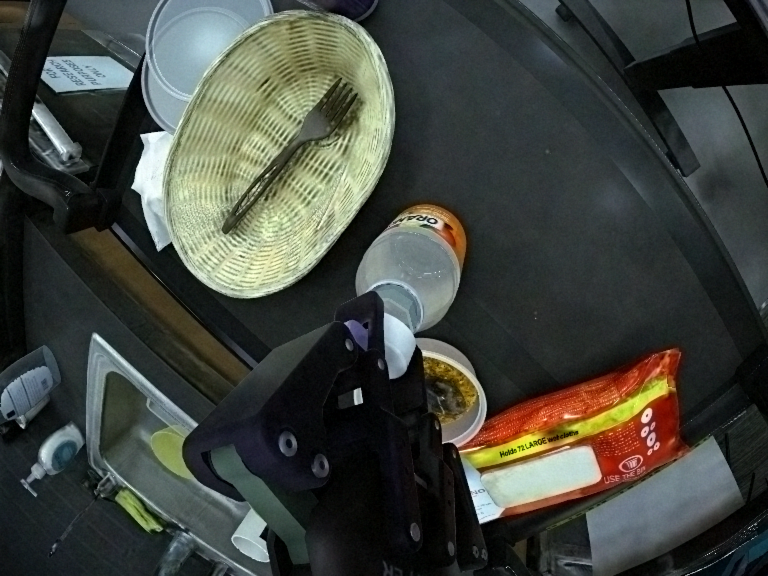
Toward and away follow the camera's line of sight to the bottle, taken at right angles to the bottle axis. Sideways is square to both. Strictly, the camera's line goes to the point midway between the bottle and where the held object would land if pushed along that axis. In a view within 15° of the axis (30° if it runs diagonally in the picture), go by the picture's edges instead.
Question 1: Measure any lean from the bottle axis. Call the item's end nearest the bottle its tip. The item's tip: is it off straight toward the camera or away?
Toward, by 22°.
